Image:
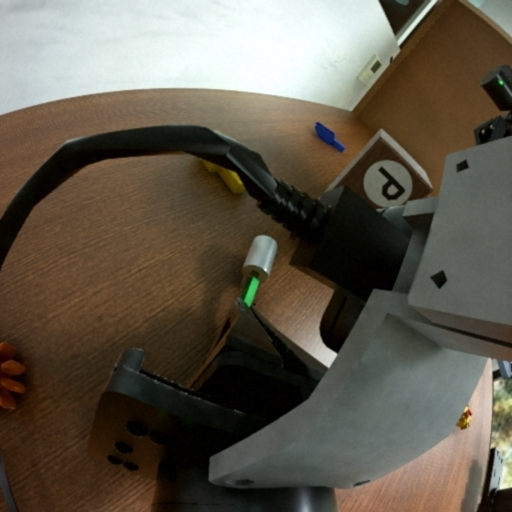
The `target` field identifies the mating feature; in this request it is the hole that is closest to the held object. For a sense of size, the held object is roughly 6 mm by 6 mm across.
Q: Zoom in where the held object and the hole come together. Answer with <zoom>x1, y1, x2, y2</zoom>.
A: <zoom>210, 240, 310, 340</zoom>
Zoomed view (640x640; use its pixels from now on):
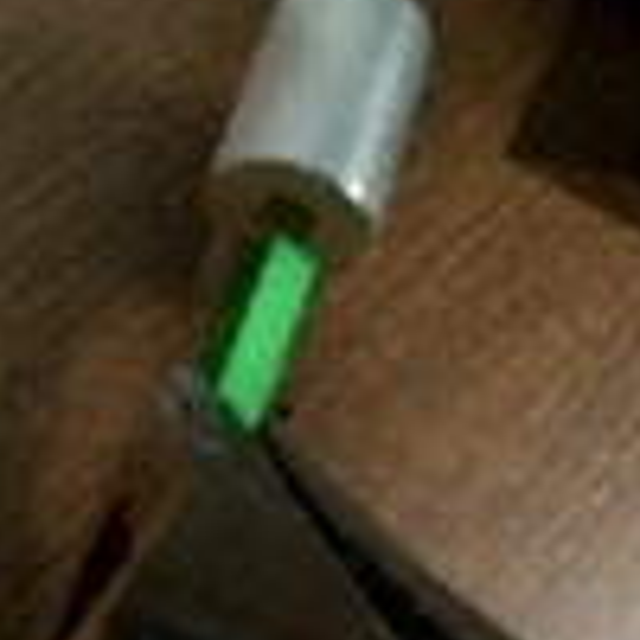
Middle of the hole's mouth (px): (288, 219)
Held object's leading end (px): (283, 240)
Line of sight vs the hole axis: 51.3°
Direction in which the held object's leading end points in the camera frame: [0.29, -0.74, 0.61]
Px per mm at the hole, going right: 9.7
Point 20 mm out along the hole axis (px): (235, 372)
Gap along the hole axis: 0 mm
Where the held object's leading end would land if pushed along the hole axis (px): (284, 238)
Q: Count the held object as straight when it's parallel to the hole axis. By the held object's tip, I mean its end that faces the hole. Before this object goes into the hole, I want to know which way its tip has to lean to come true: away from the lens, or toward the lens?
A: Away from the lens
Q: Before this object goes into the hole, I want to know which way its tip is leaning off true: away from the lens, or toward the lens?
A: Toward the lens
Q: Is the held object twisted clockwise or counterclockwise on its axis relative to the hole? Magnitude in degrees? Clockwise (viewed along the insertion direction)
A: Unclear from this view: probably between 22.0° clockwise and 19.0° counterclockwise. I'd look again from closer, or from another side.
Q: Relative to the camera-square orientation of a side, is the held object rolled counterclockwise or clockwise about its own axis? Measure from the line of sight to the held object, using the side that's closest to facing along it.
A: Clockwise
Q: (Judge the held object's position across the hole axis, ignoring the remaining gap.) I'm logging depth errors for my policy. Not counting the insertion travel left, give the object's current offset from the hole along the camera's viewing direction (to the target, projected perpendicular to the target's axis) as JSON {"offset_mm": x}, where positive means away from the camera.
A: {"offset_mm": 3}
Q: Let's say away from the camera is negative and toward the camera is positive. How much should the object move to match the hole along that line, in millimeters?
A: +3 mm
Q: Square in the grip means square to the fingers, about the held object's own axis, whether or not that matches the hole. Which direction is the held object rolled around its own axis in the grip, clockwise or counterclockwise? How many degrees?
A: Hard to tell from this view: somewhere between 28.0° clockwise and 14.0° counterclockwise. I'd look again from closer, or from another side.
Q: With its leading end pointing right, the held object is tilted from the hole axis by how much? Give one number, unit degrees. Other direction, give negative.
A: 1.7
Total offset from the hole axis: 3 mm
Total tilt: 5.3°
